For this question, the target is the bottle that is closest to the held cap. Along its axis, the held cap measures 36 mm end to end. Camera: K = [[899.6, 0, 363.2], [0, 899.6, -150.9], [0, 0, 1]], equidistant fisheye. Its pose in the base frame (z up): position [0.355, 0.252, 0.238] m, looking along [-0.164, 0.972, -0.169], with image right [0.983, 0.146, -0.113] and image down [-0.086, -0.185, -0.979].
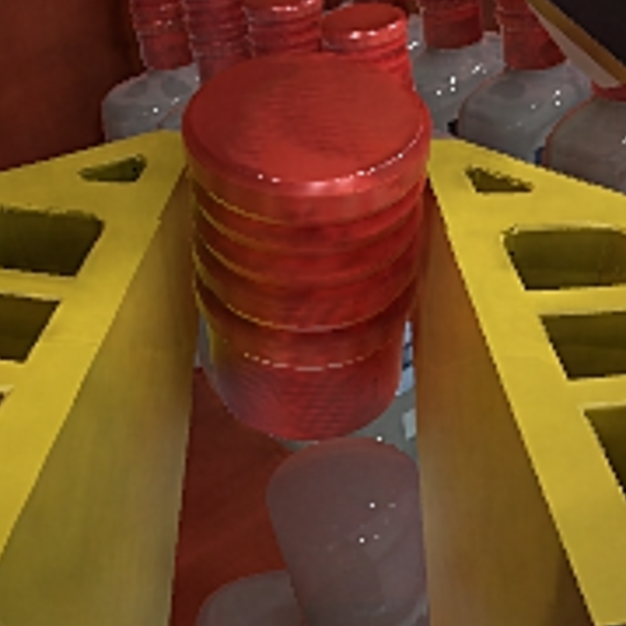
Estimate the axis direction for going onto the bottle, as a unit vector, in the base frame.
[0.00, 0.00, -1.00]
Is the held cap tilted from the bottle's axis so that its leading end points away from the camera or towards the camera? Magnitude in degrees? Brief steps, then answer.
If it were straight, the held cap would be seen about 48° from end-on
It's seen about 39° from end-on
Its top leans 48 - 39 = 9° towards the camera, so its leading end points away from the camera
Answer: away, 9°
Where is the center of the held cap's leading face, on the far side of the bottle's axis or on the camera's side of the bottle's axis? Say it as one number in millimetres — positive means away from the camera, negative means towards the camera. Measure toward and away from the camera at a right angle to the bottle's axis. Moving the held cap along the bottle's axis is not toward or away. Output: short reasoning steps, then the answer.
Leading end at (307, 371), bottle at (343, 489)
Gap along the axis ≈ 16.8 mm
Pushed straight on, it lands at (327, 465)
Its miss has a component of 26.5 px away from the camera
Scale that way ≈ 5.89 px/mm
Offset = 26.5 / 5.89 = 4.5 mm
Answer: +4.5
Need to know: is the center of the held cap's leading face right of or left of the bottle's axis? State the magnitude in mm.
left, 1.2 mm
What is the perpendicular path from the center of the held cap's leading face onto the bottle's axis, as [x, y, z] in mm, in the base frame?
[2.6, -3.9, 0.0]
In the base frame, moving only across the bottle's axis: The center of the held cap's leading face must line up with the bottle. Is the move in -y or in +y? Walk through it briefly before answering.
Move right ≈ 1.2 mm, along [0.95, 0.32, 0.00]
Move away from the camera ≈ -4.5 mm, along [-0.32, 0.95, 0.00]
y: 1.2 × 0.32 + -4.5 × 0.95 = -3.9 mm
Answer: -y
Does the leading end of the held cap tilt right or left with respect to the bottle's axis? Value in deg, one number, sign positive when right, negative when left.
-7
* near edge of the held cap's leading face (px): (320, 444)
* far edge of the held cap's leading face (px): (296, 307)
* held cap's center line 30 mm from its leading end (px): (306, 167)
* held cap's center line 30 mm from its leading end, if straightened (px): (263, 145)
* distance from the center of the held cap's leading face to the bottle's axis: 4.7 mm
